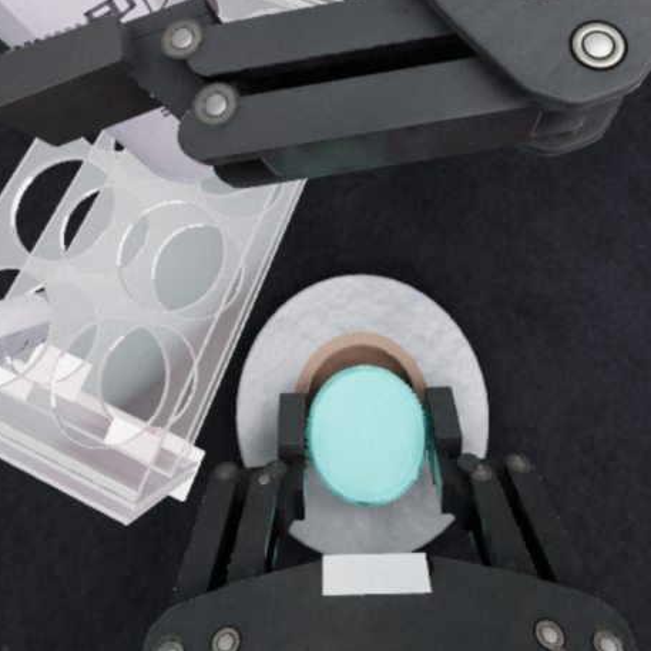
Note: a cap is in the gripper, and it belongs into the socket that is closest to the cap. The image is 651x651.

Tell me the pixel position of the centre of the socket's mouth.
[361, 406]
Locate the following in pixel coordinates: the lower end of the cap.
[366, 430]
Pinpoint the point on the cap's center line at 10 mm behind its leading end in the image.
[367, 433]
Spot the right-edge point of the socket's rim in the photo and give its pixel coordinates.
[418, 406]
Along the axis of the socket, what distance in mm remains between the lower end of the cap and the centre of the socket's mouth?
Can't tell exactly when looking along the axis: roughly 0 to 23 mm. A look from the side would settle it.
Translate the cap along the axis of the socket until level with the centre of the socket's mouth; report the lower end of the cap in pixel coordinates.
[365, 427]
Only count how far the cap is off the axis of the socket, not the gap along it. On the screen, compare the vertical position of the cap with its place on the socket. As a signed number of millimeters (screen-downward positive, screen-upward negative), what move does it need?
-5.7 mm
